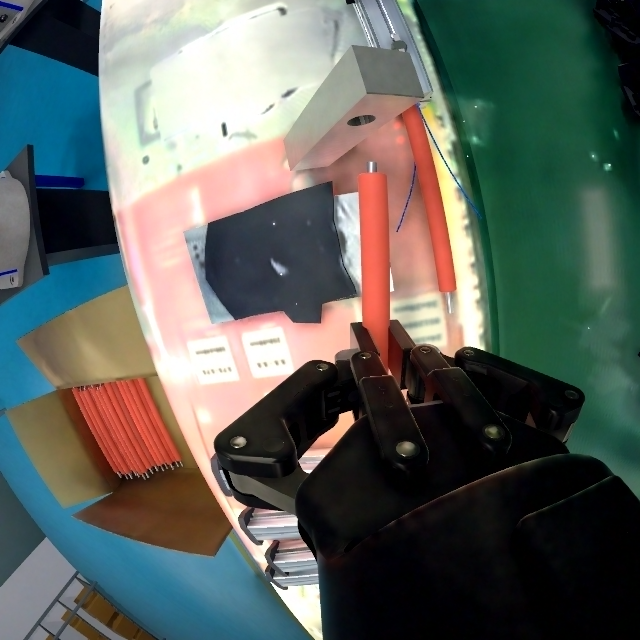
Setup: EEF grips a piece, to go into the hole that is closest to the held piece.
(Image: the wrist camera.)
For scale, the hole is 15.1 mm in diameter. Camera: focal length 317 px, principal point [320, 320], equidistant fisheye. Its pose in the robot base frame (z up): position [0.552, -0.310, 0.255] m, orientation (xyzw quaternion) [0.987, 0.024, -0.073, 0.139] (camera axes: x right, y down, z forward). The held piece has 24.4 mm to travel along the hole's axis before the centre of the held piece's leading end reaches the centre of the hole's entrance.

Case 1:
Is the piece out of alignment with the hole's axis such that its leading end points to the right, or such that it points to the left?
right

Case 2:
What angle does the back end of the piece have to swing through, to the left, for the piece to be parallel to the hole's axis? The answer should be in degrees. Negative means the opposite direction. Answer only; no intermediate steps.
-10

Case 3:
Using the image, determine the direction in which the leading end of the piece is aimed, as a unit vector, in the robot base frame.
[-0.08, 1.00, 0.01]

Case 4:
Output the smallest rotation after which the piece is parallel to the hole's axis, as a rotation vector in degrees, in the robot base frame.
[-1, 0, 10]

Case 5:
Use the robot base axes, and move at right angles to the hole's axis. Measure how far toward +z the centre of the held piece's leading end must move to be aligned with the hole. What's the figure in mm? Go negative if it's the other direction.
-4
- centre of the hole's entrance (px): [361, 120]
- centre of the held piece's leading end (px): [371, 162]
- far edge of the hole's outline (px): [362, 125]
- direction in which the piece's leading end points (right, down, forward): [-0.05, -0.96, -0.28]
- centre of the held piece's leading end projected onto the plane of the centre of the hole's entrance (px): [360, 118]
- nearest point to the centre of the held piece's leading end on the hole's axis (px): [372, 163]
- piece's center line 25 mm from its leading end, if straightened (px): [382, 209]
